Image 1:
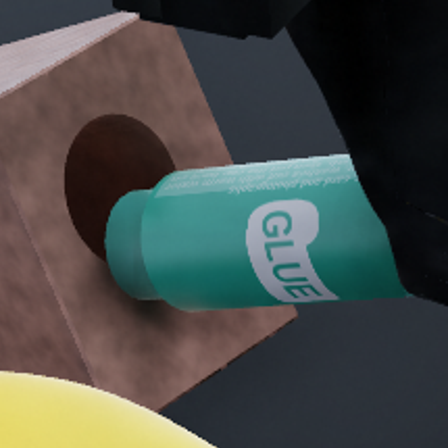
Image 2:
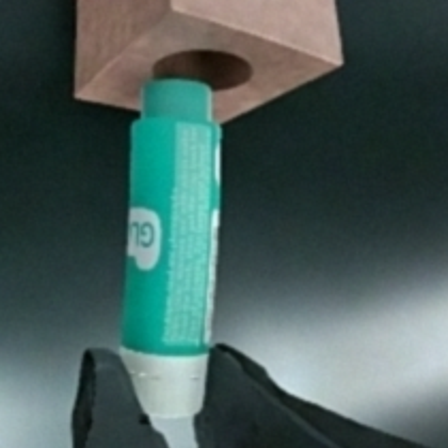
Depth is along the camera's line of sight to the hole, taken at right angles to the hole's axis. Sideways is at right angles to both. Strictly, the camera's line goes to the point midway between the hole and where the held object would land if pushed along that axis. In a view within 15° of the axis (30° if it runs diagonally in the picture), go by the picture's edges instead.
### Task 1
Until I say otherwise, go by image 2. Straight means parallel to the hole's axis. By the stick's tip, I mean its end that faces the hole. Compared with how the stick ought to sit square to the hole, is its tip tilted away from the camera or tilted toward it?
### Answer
Toward it
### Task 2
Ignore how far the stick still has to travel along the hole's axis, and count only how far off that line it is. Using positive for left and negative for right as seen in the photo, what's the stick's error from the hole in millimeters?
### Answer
+5.8 mm
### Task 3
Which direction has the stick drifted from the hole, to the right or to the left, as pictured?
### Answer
It has drifted to the left.
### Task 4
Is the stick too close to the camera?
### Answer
No.
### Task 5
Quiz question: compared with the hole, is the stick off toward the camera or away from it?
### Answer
Away from it
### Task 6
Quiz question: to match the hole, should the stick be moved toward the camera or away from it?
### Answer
Toward it
